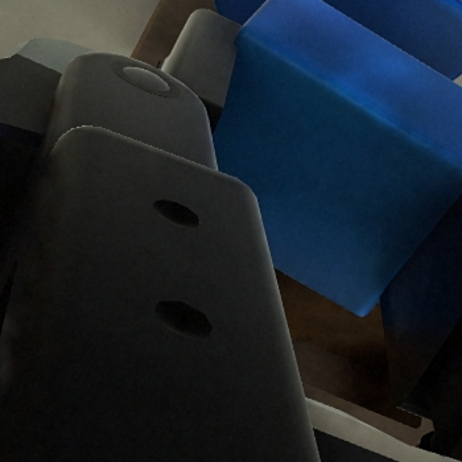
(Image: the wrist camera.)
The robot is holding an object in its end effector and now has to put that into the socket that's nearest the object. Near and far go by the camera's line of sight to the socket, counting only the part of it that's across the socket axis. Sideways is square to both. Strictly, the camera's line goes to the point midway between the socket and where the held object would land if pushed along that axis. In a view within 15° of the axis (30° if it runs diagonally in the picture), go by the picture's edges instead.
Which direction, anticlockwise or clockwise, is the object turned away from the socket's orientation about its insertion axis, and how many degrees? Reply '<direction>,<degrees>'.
clockwise,11

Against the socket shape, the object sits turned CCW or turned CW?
CW

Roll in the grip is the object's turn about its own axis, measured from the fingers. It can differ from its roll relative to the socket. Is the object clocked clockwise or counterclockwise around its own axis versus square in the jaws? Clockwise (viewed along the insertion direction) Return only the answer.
clockwise

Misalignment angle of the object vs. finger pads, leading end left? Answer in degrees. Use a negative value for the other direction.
0

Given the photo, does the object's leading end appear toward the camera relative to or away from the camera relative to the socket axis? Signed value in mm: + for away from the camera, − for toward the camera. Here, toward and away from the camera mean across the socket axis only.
2.0

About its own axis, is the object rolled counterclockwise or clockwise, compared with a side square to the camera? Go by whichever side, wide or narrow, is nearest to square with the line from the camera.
counterclockwise

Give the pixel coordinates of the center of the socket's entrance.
[317, 329]

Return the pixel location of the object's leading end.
[278, 227]

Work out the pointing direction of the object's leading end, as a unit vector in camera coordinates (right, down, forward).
[-0.45, 0.63, 0.63]

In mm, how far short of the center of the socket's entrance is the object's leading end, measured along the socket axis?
9.6 mm

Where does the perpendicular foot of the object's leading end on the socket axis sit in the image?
[348, 291]

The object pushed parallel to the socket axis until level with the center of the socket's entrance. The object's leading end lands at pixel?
[251, 268]

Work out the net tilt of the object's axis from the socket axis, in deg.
1°
